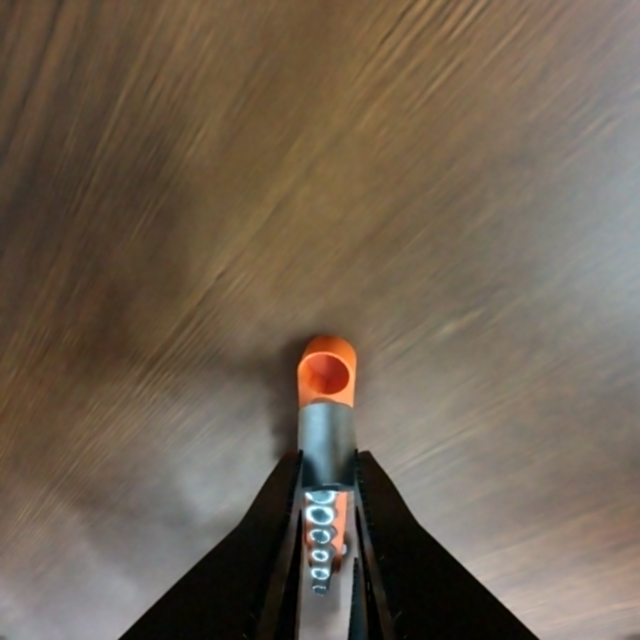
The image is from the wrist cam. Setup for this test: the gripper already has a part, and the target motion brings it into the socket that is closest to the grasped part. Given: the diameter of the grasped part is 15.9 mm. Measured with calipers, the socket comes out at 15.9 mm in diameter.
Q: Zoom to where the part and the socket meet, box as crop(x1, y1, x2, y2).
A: crop(210, 320, 450, 560)
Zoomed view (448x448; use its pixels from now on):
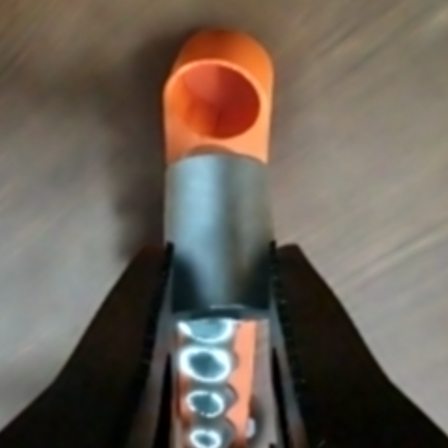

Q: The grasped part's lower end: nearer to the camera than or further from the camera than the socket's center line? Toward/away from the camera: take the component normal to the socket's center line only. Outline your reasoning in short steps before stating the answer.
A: Leading end at (217, 169), socket at (214, 102)
Gap along the axis ≈ 17.7 mm
Pushed straight in, it lands at (234, 101)
Its miss has a component of 5.6 px nearer to the camera
Scale that way ≈ 4.64 px/mm
Offset = 5.6 / 4.64 = 1.2 mm
Answer: nearer

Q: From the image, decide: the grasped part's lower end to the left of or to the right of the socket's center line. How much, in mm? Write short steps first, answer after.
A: Leading end at (217, 169), socket at (214, 102)
Gap along the axis ≈ 17.7 mm
Pushed straight in, it lands at (234, 101)
Its miss has a component of 18.6 px to the right
Scale that way ≈ 5.71 px/mm
Offset = 18.6 / 5.71 = 3.3 mm
Answer: right, 3.3 mm

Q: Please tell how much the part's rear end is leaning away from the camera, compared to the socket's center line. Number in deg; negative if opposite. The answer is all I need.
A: 29

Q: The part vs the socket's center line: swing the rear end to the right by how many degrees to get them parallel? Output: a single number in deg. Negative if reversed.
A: -16

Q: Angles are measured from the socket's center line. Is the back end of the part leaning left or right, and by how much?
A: Right, 16°
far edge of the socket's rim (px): (205, 137)
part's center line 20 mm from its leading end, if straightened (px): (192, 274)
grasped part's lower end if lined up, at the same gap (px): (195, 169)
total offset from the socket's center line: 3.5 mm
